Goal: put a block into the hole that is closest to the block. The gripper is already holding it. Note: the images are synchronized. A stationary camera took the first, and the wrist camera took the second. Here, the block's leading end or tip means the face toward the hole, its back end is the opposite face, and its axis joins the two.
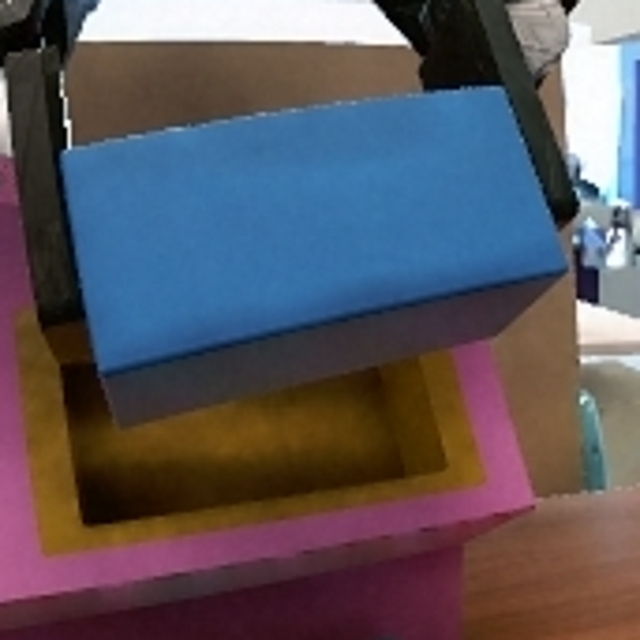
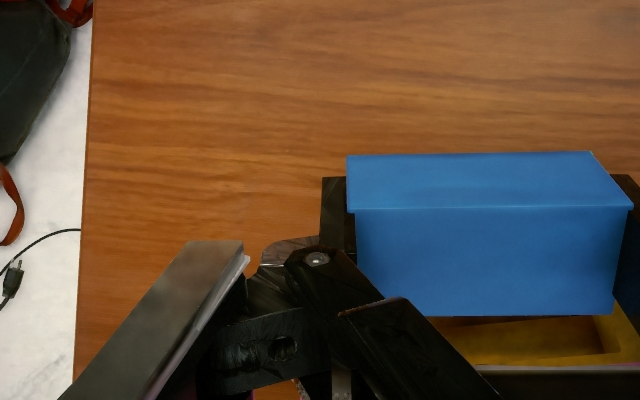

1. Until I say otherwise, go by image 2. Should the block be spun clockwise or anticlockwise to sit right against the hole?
clockwise
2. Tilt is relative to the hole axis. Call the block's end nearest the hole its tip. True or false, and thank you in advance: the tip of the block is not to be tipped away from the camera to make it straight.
False
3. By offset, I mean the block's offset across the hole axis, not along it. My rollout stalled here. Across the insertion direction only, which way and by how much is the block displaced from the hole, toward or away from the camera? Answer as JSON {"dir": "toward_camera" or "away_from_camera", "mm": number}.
{"dir": "toward_camera", "mm": 9.7}
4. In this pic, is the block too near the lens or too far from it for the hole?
Too near
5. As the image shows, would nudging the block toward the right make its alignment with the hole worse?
No
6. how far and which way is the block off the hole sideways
1.8 mm left
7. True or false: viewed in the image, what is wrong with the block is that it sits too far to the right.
False
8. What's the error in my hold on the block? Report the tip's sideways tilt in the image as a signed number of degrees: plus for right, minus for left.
-10°
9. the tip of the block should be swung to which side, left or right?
right
